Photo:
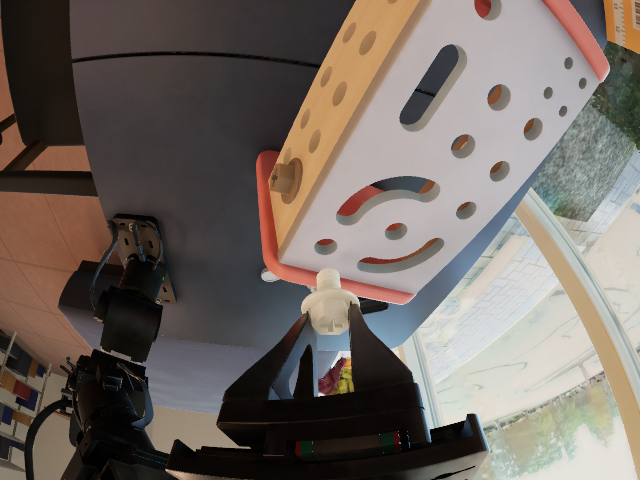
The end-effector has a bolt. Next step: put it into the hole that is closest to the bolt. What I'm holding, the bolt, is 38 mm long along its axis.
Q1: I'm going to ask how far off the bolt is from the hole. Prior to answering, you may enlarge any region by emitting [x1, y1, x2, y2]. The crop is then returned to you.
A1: [280, 210, 410, 340]
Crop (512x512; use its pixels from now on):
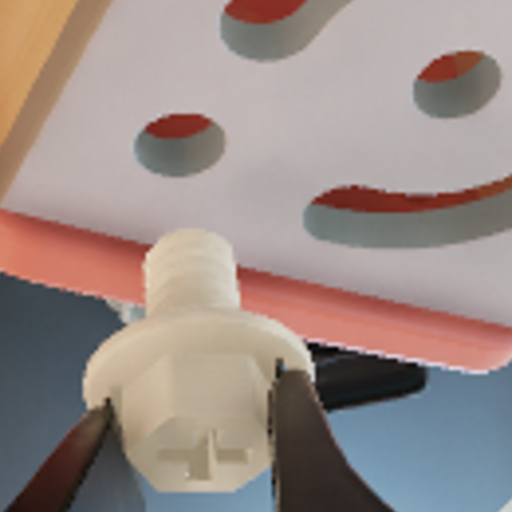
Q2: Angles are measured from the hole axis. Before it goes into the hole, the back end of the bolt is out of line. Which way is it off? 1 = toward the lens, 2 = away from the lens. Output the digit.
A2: 1
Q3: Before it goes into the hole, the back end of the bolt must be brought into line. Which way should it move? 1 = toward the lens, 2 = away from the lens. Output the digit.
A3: 2
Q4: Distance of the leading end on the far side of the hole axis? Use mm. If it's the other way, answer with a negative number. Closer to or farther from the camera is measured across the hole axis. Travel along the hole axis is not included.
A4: 4.9
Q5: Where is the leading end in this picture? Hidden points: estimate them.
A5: (190, 251)
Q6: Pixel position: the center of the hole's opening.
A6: (180, 146)
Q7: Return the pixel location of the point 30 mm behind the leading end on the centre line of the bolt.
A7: (203, 406)
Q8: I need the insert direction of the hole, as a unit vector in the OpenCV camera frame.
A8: [-0.08, -0.71, 0.70]
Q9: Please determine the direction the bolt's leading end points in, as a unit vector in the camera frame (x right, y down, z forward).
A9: [-0.04, -0.65, 0.76]
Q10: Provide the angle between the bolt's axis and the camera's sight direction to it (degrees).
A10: 47°
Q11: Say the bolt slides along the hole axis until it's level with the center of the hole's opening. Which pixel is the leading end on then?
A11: (180, 166)
